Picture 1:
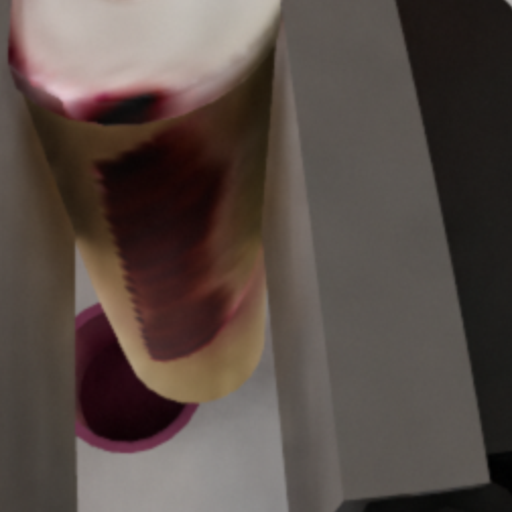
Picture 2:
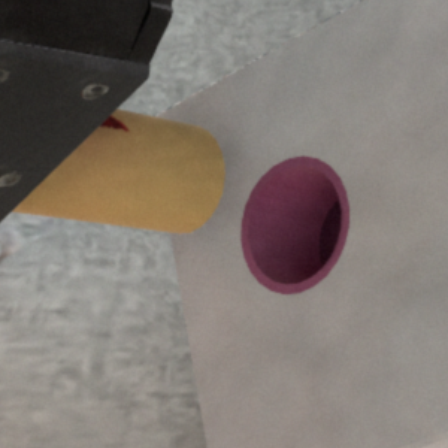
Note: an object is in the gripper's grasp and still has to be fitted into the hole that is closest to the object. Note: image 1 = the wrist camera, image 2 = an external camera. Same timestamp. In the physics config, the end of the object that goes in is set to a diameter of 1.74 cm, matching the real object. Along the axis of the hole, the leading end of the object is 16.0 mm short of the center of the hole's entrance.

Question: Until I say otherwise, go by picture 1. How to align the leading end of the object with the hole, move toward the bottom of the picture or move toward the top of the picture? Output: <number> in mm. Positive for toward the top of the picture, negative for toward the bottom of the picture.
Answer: -2
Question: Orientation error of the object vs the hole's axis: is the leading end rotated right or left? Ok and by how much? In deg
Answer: 1° right
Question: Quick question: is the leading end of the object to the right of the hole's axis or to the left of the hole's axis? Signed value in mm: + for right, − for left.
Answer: 10
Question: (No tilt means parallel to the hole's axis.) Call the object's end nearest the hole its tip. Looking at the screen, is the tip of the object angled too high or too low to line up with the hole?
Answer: Too low
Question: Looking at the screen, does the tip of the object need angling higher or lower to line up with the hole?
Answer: Higher
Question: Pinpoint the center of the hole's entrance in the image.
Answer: (126, 373)
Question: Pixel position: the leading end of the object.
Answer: (194, 336)
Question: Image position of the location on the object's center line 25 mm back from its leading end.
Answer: (181, 263)
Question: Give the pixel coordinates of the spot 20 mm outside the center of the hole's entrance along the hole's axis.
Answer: (107, 343)
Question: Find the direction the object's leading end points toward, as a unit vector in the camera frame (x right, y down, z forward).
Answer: [0.01, 0.51, 0.86]
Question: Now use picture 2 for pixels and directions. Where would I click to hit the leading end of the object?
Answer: (186, 179)
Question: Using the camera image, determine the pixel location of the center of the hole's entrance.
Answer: (293, 224)
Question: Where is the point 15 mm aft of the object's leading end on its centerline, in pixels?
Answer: (115, 167)
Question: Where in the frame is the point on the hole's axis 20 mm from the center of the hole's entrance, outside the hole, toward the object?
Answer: (209, 204)
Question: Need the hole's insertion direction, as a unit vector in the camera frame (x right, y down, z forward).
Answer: [0.68, 0.17, 0.71]
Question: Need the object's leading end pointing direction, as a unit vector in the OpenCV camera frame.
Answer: [0.71, 0.12, 0.69]
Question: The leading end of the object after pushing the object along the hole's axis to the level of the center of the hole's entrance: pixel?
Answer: (253, 195)
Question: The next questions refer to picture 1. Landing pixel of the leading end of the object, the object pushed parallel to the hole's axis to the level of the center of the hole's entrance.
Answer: (199, 361)
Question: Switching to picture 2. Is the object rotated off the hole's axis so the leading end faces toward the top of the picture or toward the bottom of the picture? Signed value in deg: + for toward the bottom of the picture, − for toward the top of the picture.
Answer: -3
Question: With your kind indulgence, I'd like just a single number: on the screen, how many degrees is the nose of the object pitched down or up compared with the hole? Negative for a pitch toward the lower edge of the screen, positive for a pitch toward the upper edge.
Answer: +3°
